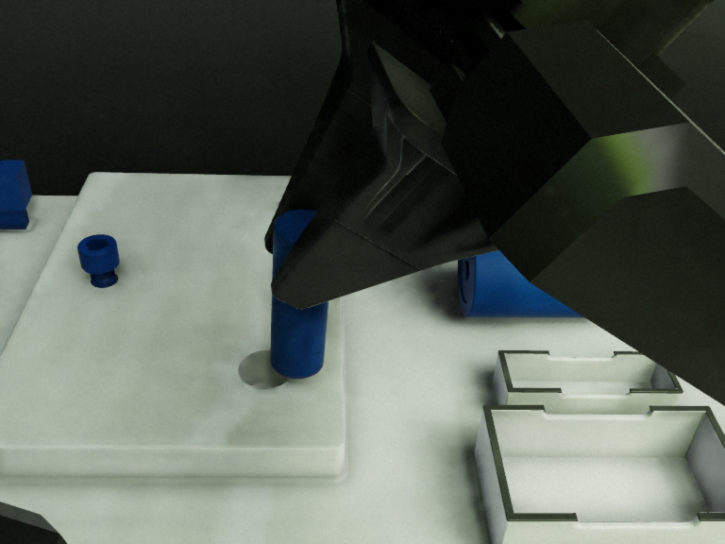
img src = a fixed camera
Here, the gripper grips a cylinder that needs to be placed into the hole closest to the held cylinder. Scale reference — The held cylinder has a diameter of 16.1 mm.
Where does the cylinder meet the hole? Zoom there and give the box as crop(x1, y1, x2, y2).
crop(190, 280, 370, 460)
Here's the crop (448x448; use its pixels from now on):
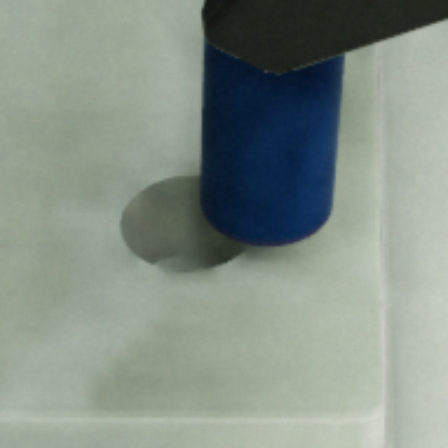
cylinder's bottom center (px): (266, 202)
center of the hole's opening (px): (190, 220)
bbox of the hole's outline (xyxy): [121, 174, 258, 269]
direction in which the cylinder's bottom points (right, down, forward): [-0.09, 0.80, 0.60]
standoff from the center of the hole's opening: 4 mm
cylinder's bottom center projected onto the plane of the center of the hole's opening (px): (266, 229)
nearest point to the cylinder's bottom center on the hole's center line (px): (189, 193)
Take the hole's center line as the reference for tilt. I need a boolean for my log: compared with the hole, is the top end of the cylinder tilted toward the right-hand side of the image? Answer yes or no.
yes
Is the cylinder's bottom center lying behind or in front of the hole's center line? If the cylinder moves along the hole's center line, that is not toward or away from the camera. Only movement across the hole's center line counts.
in front
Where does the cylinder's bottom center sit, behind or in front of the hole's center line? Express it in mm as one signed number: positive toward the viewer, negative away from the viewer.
2
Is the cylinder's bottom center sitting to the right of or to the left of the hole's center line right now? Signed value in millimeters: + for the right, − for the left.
9
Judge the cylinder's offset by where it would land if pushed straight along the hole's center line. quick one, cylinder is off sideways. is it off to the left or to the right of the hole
to the right
